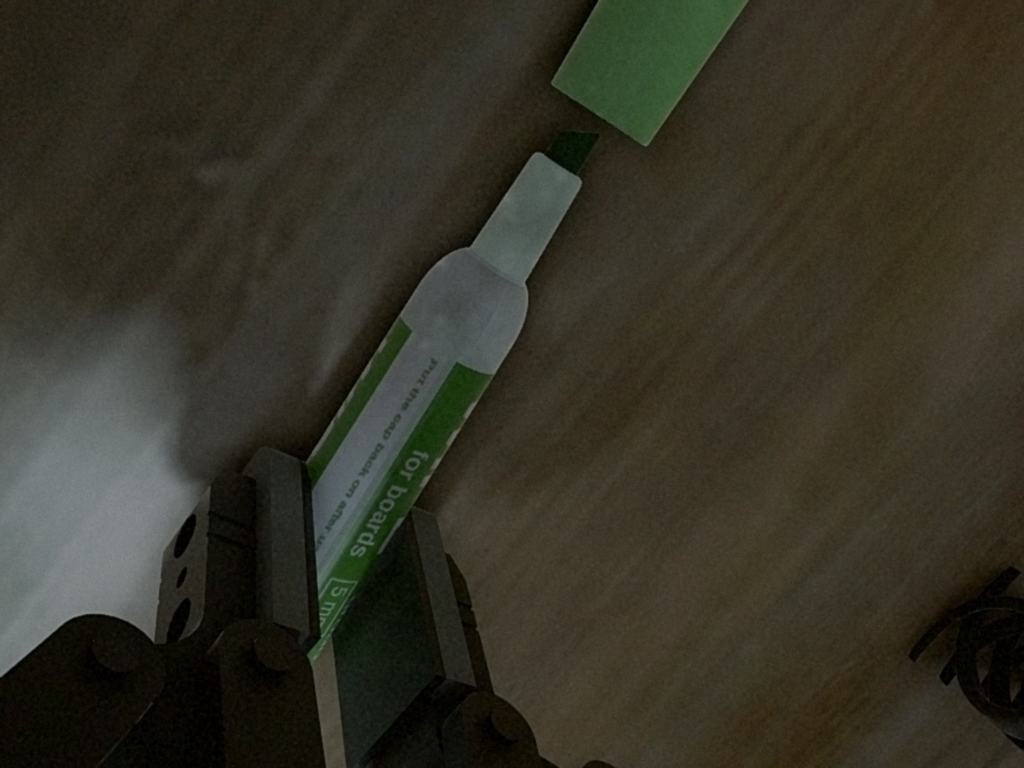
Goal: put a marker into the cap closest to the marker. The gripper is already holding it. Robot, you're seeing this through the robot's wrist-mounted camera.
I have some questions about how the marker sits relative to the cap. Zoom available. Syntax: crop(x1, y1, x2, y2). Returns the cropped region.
crop(420, 70, 690, 340)
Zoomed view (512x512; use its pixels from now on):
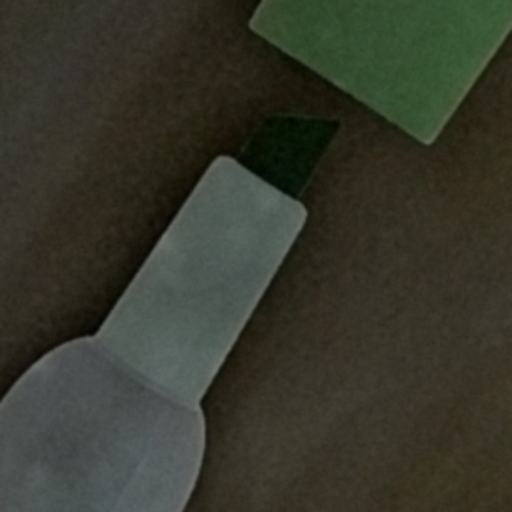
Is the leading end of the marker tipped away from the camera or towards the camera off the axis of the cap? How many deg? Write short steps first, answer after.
Leading end at (324, 110)
30 mm back along its center line: (107, 452)
If it were straight, that would be at (108, 451)
The difference has a component of 2.0 px towards the camera
At about 2.65 px/mm, that's 2.0 / 2.65 = 0.8 mm
Its tail end leans asin(0.8 / 30) = 2° that way, so its leading end points away from the camera
Answer: away, 2°
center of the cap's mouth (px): (338, 86)
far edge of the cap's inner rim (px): (338, 86)
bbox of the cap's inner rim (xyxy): [259, 34, 416, 137]
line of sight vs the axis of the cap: 90°
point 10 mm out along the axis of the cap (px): (262, 205)
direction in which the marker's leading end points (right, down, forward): [0.53, -0.82, -0.22]
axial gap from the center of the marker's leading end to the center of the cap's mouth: 2.0 mm
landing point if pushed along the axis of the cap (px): (339, 87)
